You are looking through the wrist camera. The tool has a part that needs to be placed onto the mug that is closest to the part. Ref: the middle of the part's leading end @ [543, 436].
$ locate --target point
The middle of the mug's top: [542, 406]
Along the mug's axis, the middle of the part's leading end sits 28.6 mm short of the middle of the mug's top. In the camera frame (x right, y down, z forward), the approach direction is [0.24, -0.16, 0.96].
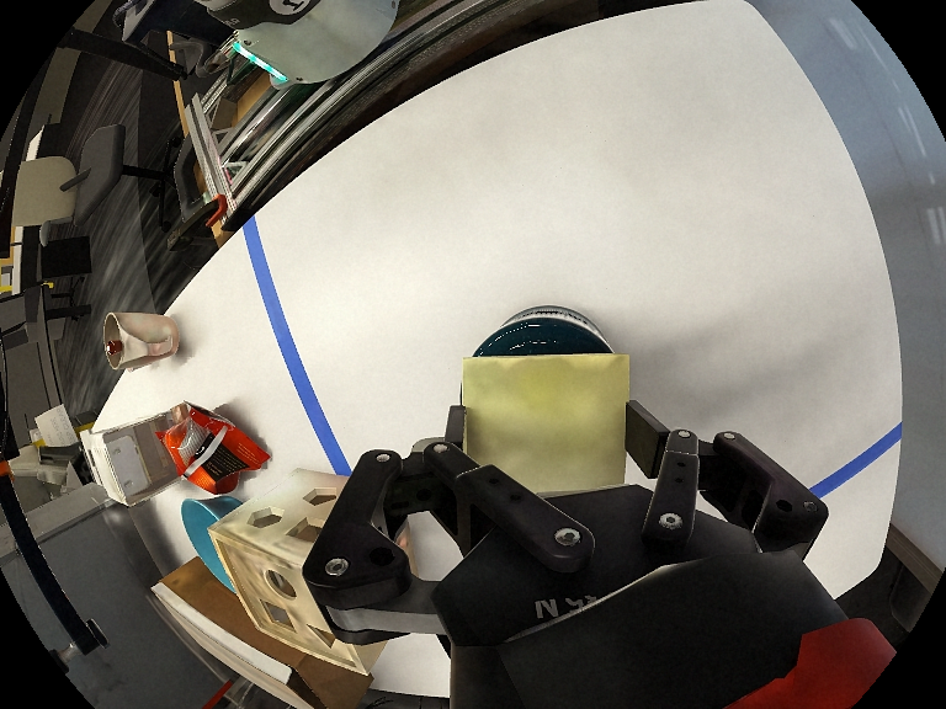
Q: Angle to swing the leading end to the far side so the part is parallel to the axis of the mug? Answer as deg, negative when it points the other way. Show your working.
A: Leading end at [543, 436]
10 mm back along its center line: [546, 441]
If it were straight, that would be at [541, 445]
The difference has a component of 4.3 px to the near side
At about 2.03 px/mm, that's 4.3 / 2.03 = 2.1 mm
Its rear end leans asin(2.1 / 10) = 12° that way, so its leading end points to the far side
=> -12
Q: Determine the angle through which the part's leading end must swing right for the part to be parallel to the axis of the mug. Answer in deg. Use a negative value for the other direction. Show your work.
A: Leading end at [543, 436]
10 mm back along its center line: [546, 441]
If it were straight, that would be at [541, 445]
The difference has a component of 4.2 px right
At about 2.21 px/mm, that's 4.2 / 2.21 = 1.9 mm
Its rear end leans asin(1.9 / 10) = 11° that way, so its leading end points left
=> +11
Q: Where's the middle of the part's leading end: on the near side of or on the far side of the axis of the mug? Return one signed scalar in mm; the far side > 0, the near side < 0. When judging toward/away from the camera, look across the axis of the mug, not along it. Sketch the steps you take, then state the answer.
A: Leading end at [543, 436], mug at [542, 406]
Gap along the axis ≈ 28.6 mm
Pushed straight on, it lands at [546, 416]
Its miss has a component of 10.1 px to the far side
Scale that way ≈ 1.72 px/mm
Offset = 10.1 / 1.72 = 5.9 mm
=> +5.9
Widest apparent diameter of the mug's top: 166 px
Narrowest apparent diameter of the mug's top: 158 px
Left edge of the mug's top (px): [460, 393]
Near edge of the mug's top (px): [554, 321]
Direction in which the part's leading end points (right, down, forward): [0.03, 0.02, 1.00]
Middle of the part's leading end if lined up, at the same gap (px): [539, 424]
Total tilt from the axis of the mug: 17°
